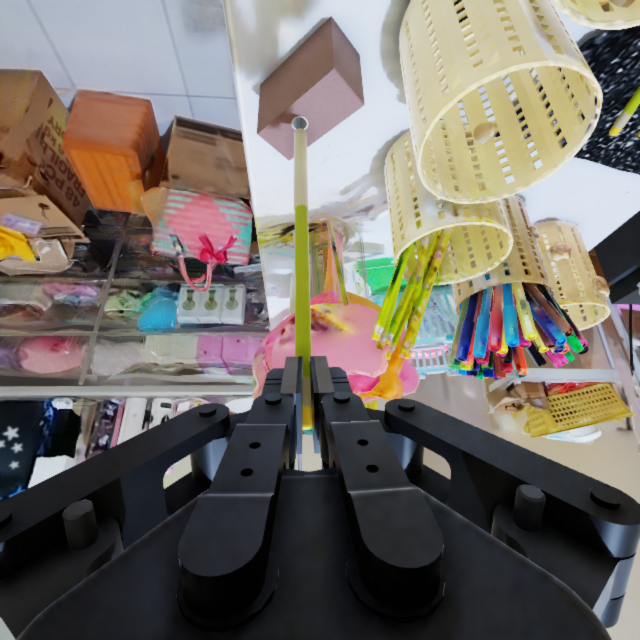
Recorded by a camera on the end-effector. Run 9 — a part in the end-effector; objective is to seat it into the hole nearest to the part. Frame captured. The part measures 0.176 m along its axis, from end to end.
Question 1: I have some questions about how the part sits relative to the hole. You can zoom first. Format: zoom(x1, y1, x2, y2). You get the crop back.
zoom(250, 80, 350, 180)
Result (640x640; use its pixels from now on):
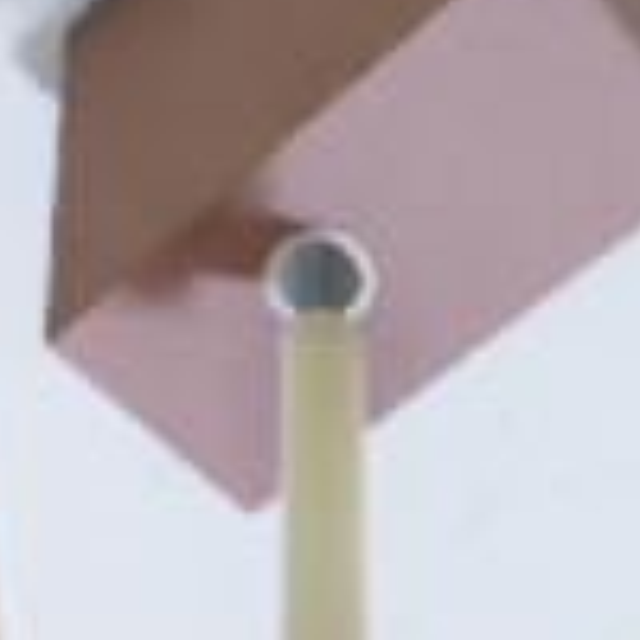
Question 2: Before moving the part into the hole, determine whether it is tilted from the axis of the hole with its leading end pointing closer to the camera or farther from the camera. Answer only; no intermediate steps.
Farther
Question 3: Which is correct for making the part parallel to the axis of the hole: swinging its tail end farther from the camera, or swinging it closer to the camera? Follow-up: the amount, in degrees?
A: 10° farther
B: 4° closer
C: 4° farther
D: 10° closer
C
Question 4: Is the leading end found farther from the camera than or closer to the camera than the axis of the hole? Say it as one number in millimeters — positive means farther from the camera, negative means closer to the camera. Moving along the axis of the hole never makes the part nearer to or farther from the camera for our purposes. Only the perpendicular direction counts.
-3
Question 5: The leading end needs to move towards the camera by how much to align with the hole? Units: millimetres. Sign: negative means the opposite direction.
-3
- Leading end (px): (321, 334)
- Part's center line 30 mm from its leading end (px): (324, 553)
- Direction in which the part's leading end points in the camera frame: [-0.03, -0.88, 0.47]
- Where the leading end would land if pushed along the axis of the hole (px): (321, 250)
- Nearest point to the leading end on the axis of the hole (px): (319, 363)
